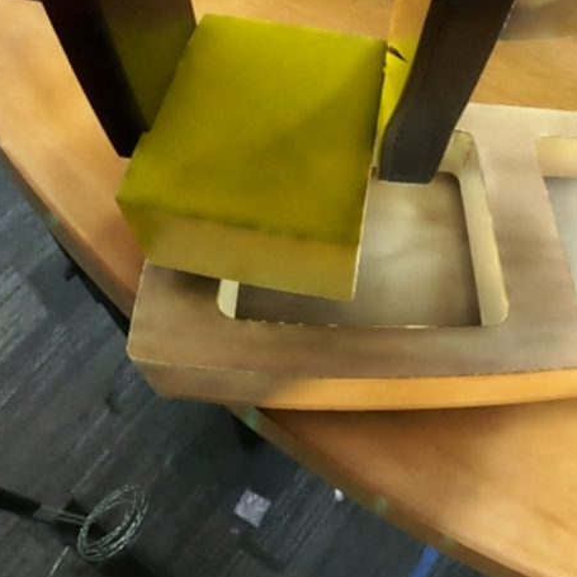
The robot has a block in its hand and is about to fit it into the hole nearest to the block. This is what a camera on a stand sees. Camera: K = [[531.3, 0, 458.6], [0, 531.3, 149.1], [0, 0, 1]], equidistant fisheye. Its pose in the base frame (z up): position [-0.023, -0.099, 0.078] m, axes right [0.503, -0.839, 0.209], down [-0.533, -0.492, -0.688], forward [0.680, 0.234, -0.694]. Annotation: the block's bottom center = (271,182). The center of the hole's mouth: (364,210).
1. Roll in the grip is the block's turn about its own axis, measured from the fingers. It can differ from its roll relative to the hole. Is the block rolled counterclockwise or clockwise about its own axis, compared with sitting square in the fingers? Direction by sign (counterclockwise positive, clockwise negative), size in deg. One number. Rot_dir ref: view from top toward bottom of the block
-5.5
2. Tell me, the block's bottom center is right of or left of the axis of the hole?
Left
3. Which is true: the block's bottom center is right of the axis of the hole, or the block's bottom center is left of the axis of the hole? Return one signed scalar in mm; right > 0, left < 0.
-13.8
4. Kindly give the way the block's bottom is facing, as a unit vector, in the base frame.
[0.10, 0.07, -0.99]
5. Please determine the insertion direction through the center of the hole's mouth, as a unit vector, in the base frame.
[0.00, 0.00, -1.00]
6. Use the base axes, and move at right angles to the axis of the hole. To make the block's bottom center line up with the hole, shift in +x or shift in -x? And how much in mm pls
+x, 7.9 mm
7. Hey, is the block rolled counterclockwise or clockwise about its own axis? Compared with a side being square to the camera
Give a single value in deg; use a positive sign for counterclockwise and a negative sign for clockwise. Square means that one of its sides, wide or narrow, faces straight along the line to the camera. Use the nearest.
-19.4
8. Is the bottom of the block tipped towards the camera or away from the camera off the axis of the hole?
Away
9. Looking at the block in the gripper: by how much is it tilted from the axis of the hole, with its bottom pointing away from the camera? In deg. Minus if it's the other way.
6.9
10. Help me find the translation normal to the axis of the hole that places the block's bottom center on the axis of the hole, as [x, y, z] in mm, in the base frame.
[7.9, -11.3, 0.0]
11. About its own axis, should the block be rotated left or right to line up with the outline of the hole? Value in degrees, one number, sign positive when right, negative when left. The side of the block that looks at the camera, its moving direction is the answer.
6.9
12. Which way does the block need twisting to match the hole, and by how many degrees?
Counterclockwise, 6.9°
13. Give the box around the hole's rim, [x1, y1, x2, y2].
[216, 115, 510, 326]
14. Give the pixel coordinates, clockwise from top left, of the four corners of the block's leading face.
(214,87), (380,113), (353,303), (147,265)
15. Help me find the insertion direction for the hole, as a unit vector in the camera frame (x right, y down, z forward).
[-0.21, 0.69, 0.69]
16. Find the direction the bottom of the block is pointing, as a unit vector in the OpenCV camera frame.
[-0.22, 0.60, 0.77]
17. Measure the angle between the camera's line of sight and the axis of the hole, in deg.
37.4°
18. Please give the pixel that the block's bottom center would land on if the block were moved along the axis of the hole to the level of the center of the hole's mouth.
(273,202)
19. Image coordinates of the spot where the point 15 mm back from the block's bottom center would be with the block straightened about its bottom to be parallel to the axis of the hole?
(266,103)
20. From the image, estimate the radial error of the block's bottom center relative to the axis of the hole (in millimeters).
13.8 mm
